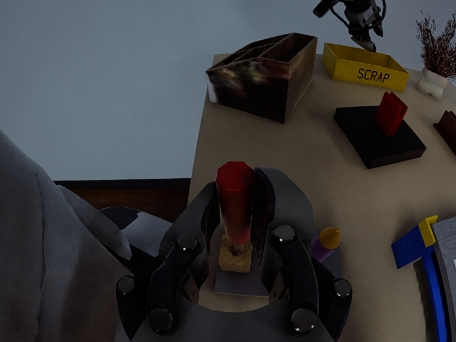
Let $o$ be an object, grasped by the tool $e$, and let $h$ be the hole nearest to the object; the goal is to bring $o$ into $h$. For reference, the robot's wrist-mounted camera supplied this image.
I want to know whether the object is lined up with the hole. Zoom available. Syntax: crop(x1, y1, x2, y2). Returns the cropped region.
crop(200, 200, 300, 300)
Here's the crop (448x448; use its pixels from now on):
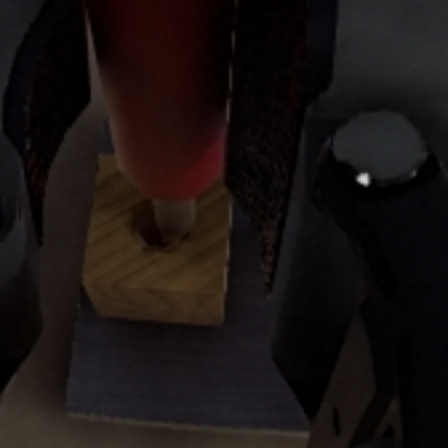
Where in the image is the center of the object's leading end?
(175, 217)
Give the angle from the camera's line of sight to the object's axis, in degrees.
17°
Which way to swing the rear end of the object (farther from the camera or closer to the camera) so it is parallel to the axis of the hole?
Farther
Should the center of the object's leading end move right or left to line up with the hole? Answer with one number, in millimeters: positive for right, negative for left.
-3.5
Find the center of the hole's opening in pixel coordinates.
(159, 221)
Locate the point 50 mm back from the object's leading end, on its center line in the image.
(170, 132)
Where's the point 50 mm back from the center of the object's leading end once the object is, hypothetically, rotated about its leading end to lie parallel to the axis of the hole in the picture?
(165, 126)
